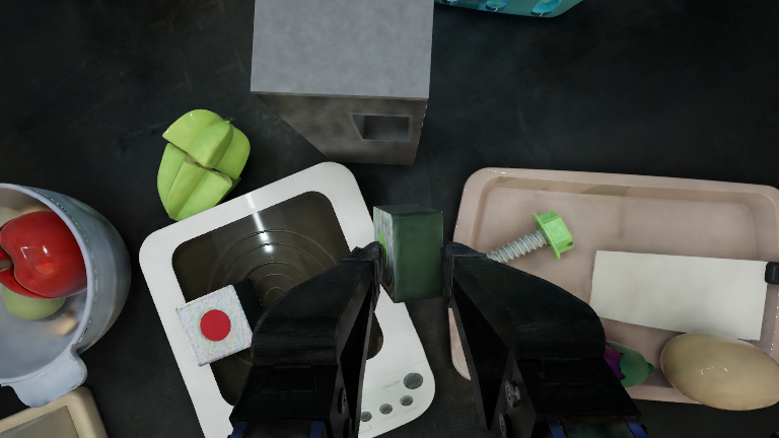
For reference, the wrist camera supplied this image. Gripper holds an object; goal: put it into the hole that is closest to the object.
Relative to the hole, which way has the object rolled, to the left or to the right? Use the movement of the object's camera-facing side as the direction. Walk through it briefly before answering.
Across its leading end, its midline runs from [381, 209] to [426, 207]
Matched to the hole, that would run from [380, 209] to [428, 207]
So it's rolled about 16° to the right
Final answer: right

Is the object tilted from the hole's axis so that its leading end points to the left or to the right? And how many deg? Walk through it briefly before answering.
Leading end at [404, 208]
30 mm back along its center line: [405, 271]
If it were straight, that would be at [400, 274]
The difference has a component of 5.4 px to the right
At about 2.16 px/mm, that's 5.4 / 2.16 = 2.5 mm
Its tail end leans asin(2.5 / 30) = 5° that way, so its leading end points to the left
Final answer: left, 5°

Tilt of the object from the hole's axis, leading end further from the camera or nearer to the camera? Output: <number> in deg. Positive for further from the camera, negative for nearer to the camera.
-9

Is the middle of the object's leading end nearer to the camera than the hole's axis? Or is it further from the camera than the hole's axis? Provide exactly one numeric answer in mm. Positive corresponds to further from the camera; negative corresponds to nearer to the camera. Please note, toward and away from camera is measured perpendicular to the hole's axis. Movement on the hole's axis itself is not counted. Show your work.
Leading end at [404, 208], hole at [383, 129]
Gap along the axis ≈ 35.4 mm
Pushed straight in, it lands at [408, 130]
Its miss has a component of 0.1 px nearer to the camera
Scale that way ≈ 0.61 px/mm
Offset = 0.1 / 0.61 = 0.2 mm
Final answer: -0.2

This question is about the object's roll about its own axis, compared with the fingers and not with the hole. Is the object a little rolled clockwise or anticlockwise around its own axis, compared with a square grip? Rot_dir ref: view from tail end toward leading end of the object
clockwise

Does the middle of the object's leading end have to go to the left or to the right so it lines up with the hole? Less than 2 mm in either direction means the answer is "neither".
left

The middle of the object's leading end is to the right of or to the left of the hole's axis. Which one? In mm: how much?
right, 11.6 mm

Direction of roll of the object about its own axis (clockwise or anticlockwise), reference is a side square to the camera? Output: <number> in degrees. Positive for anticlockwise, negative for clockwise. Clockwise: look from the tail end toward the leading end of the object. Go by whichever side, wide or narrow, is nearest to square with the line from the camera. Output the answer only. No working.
-17
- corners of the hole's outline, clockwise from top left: [351, 114], [410, 117], [407, 141], [362, 139]
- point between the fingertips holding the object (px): [408, 247]
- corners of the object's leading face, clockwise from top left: [373, 205], [413, 203], [443, 211], [391, 214]
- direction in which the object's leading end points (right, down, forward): [-0.03, -0.99, -0.15]
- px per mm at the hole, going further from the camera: 0.6
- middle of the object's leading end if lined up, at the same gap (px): [379, 207]
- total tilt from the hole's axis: 10°
